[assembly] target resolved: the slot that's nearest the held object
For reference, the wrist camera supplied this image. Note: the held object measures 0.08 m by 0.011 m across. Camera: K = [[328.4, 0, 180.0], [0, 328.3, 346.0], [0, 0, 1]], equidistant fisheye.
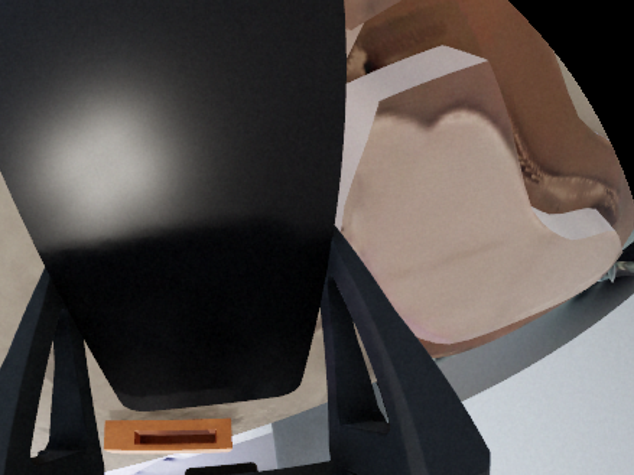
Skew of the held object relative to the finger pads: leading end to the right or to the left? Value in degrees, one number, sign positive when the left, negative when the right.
0
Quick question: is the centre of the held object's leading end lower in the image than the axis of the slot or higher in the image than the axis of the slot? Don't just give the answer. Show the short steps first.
Leading end at x=211, y=394, slot at x=175, y=437
Gap along the axis ≈ 182.7 mm
Pushed straight in, it lands at x=206, y=442
Its miss has a component of 5.9 px toward the bottom of the picture
Scale that way ≈ 0.98 px/mm
Offset = 5.9 / 0.98 = 6.0 mm
So: Lower
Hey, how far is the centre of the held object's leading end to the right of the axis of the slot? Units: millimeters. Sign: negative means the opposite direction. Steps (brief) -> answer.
Leading end at x=211, y=394, slot at x=175, y=437
Gap along the axis ≈ 182.7 mm
Pushed straight in, it lands at x=206, y=442
Its miss has a component of 31.4 px to the right
Scale that way ≈ 1.0 px/mm
Offset = 31.4 / 1.0 = 31.4 mm
So: 31.4
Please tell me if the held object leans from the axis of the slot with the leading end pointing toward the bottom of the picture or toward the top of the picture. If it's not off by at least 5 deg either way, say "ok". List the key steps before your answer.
Leading end at x=211, y=394
50 mm back along its center line: x=200, y=320
If it were straight, that would be at x=215, y=353
The difference has a component of 35.9 px toward the top of the picture
At about 2.73 px/mm, that's 35.9 / 2.73 = 13.2 mm
Its rear end leans asin(13.2 / 50) = 15° that way, so its leading end points toward the bottom of the picture
So: Down
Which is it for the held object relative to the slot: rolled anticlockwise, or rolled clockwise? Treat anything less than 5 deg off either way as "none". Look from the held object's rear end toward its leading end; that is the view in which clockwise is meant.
none
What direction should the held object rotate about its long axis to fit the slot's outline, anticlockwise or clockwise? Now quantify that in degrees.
Clockwise, 3 deg
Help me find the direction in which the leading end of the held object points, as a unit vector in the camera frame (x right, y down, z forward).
[0.15, 0.63, 0.77]
